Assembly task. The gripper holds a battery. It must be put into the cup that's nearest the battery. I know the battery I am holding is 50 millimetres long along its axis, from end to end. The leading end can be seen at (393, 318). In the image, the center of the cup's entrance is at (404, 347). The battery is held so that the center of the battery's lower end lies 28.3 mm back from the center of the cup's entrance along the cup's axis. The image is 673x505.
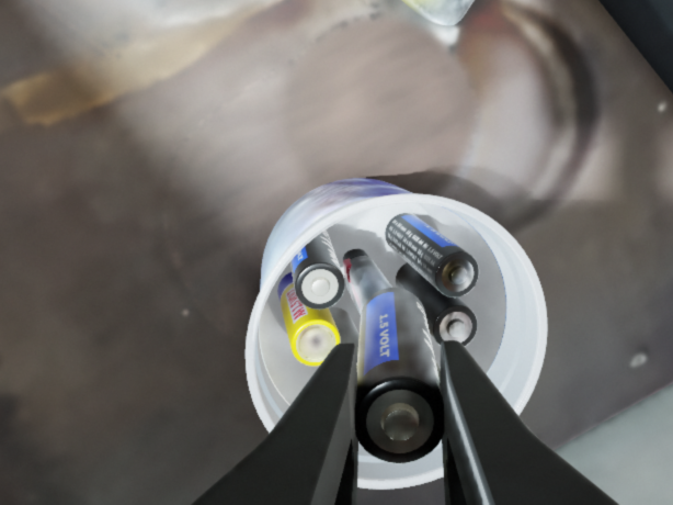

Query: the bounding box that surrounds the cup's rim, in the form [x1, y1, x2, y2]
[256, 204, 540, 482]

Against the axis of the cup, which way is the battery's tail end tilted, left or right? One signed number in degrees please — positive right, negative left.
-12.0

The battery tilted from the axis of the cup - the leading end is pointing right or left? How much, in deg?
right, 12.0°

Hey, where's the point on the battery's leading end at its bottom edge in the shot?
(393, 349)

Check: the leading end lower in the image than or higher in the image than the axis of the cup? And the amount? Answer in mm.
higher, 19.5 mm

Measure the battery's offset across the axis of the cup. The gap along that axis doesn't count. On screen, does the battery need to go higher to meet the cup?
No

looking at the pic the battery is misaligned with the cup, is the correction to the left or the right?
to the right

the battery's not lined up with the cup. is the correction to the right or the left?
to the right

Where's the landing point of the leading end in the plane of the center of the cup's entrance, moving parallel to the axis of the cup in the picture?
(367, 278)

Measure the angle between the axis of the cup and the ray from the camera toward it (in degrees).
26.9°

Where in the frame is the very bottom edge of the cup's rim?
(404, 480)

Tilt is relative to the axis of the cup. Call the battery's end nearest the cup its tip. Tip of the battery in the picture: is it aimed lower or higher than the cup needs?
lower
